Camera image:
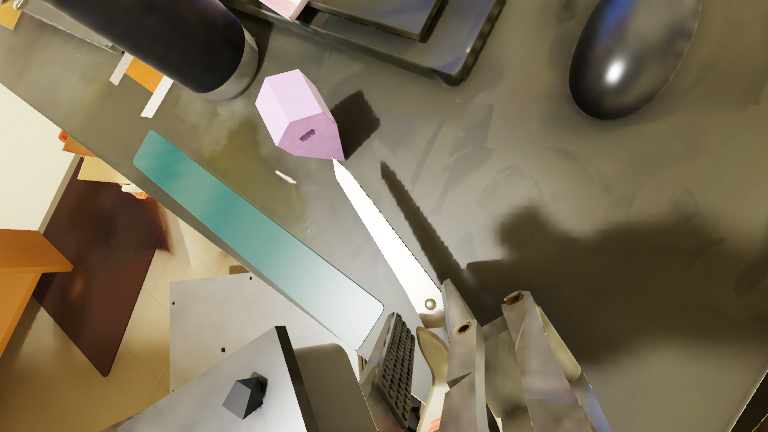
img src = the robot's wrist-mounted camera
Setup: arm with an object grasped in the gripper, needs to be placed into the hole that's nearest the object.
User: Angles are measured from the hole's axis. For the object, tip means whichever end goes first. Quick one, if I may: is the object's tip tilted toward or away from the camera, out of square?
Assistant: Toward
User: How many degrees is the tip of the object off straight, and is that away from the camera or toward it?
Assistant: 7°, toward the camera
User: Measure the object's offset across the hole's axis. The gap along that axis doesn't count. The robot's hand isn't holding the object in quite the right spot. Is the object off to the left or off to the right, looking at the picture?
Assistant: It's off to the right.
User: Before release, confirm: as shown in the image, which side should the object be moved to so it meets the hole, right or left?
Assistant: Left
